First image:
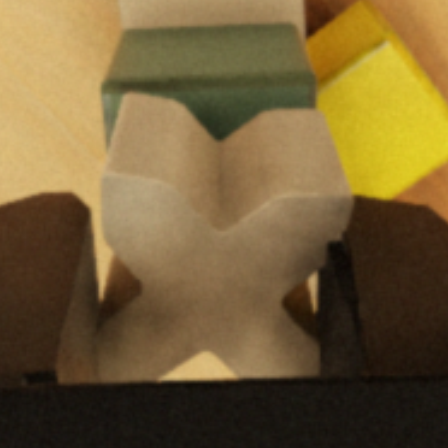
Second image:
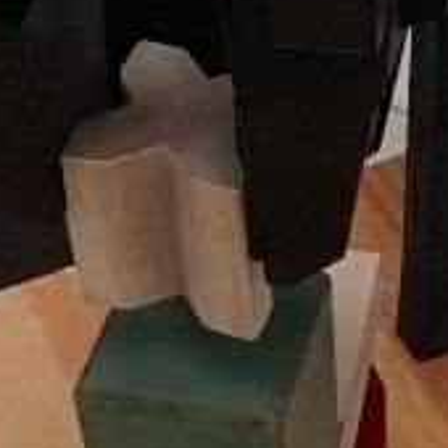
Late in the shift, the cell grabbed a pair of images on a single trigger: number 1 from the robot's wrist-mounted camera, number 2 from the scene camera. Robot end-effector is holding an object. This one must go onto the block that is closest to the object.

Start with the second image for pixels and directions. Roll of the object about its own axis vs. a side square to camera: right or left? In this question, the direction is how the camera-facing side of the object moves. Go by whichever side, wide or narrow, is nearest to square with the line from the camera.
Left

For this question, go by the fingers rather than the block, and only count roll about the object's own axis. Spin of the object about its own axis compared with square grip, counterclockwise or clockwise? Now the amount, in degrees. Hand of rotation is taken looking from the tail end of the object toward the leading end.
8° clockwise

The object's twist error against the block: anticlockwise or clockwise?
The twist error is clockwise.

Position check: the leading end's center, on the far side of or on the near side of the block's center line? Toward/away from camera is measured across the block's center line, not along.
Far side

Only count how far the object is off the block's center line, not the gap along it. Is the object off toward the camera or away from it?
away
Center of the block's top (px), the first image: [212, 181]
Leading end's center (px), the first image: [213, 192]
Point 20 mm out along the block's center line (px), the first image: [214, 252]
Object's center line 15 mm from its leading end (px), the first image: [214, 249]
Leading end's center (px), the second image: [204, 261]
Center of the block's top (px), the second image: [203, 329]
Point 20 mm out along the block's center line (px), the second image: [190, 216]
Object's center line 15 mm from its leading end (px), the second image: [194, 171]
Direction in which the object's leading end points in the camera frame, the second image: [0.13, 0.67, 0.73]
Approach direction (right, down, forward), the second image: [0.13, 0.67, 0.73]
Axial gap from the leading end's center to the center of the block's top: 0.010 m
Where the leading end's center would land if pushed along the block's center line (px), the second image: [210, 314]
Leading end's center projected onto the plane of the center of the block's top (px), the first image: [212, 161]

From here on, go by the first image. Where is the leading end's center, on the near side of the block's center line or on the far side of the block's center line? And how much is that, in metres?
0.003 m to the near side

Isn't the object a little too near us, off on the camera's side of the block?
Yes
